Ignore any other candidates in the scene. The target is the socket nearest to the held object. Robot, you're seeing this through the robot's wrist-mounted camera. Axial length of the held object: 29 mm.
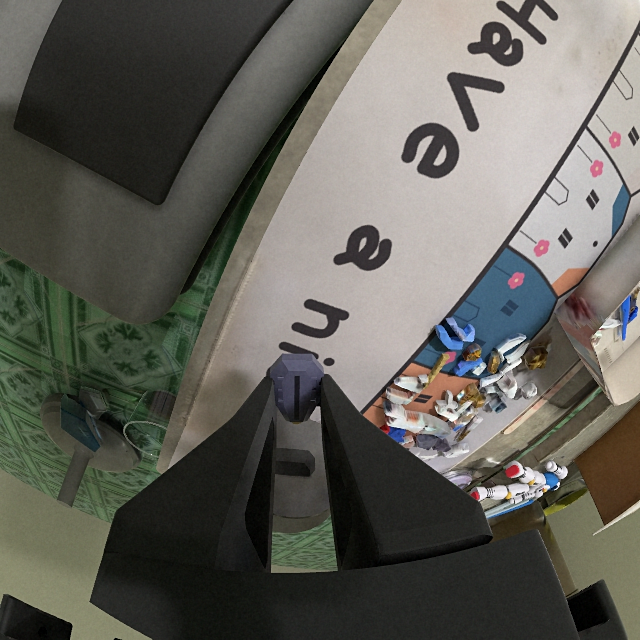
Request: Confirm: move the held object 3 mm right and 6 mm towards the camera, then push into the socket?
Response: No. That move goes the wrong way. Tilt the held object's tail end 10.0° right and 7.4° towards the camera, pivoting on its leading end. Move the held object 3 mm right and 6 mm away from the camera. Then guide it straight in.
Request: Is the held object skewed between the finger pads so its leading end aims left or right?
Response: left
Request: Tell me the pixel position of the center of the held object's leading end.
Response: (296, 419)
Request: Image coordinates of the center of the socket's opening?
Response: (292, 462)
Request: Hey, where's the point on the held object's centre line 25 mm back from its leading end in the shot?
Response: (297, 366)
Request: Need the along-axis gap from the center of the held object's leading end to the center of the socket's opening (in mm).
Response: 43 mm
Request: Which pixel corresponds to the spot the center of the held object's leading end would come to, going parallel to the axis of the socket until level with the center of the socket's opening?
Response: (283, 470)
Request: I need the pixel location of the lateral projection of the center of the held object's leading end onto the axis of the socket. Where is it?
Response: (307, 409)
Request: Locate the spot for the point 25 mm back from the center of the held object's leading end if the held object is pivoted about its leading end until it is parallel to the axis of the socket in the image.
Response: (308, 374)
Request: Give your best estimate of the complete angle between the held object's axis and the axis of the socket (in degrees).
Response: 12.5°
